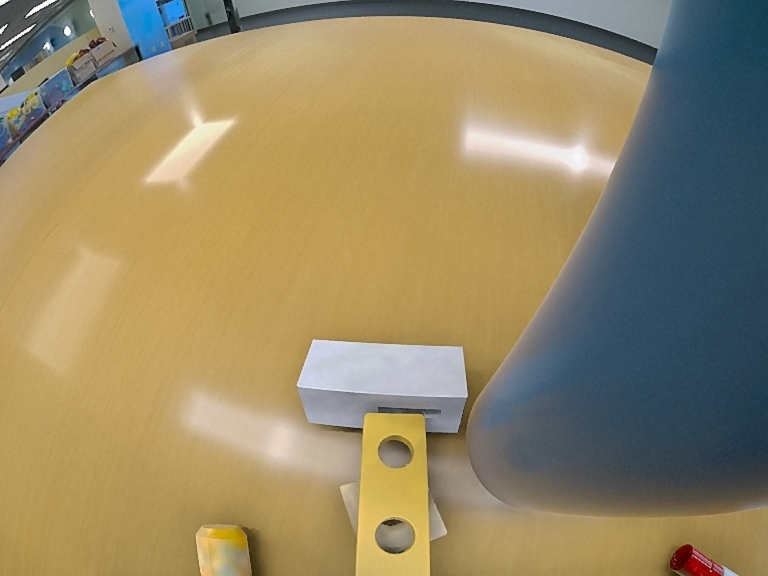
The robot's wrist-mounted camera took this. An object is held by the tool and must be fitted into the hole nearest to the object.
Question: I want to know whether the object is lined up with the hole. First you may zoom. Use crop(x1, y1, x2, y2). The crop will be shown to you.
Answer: crop(250, 306, 520, 576)
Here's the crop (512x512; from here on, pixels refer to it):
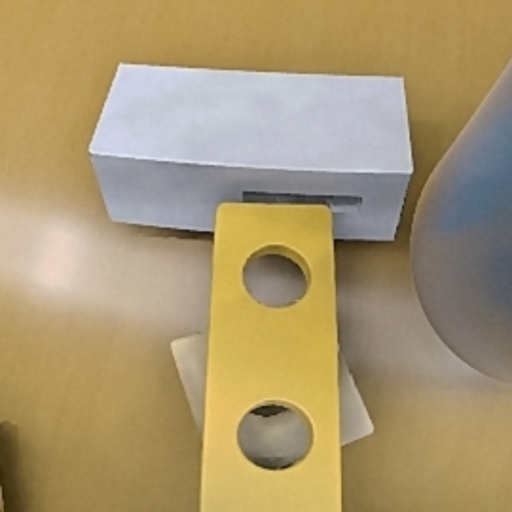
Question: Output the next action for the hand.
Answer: Tilt the object's tail end 4° left and 9° towards the camera, pivoting on its leading end. Turn it 7° counterclockwise, as seen from its tail end. Shift the object 5.3 mm right. Then push it straight in.
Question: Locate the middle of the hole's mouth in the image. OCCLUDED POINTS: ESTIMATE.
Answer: (301, 202)
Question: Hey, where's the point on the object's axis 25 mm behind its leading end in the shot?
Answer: (272, 326)
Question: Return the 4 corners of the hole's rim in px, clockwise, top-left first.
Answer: (242, 190), (362, 196), (359, 213), (243, 207)
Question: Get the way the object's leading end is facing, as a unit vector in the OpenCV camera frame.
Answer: [0.03, -0.67, 0.74]
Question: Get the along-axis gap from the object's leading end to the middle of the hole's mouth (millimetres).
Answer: 1.5
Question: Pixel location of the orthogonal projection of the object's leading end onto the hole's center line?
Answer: (301, 208)
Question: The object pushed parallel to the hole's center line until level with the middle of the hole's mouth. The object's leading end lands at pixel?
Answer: (275, 200)
